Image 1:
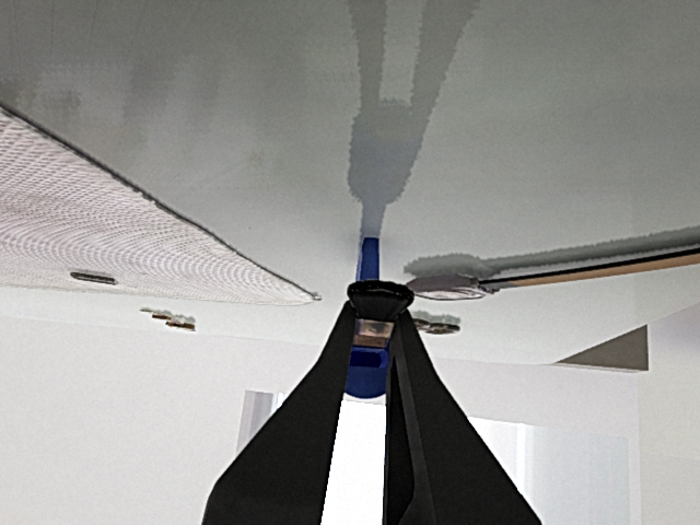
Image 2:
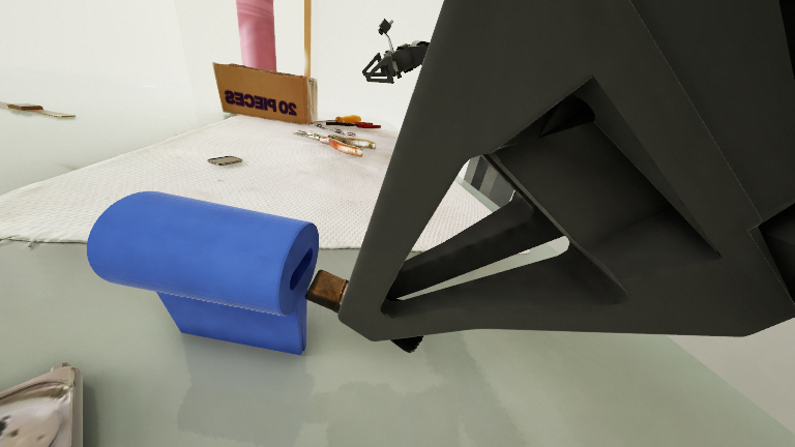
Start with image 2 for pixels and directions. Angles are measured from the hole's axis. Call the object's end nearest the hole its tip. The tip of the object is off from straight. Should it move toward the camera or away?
away
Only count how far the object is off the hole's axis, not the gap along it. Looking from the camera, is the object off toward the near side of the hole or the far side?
Far side
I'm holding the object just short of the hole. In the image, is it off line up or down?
down
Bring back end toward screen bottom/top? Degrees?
Toward screen top, 12°
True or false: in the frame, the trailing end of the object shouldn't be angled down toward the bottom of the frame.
True
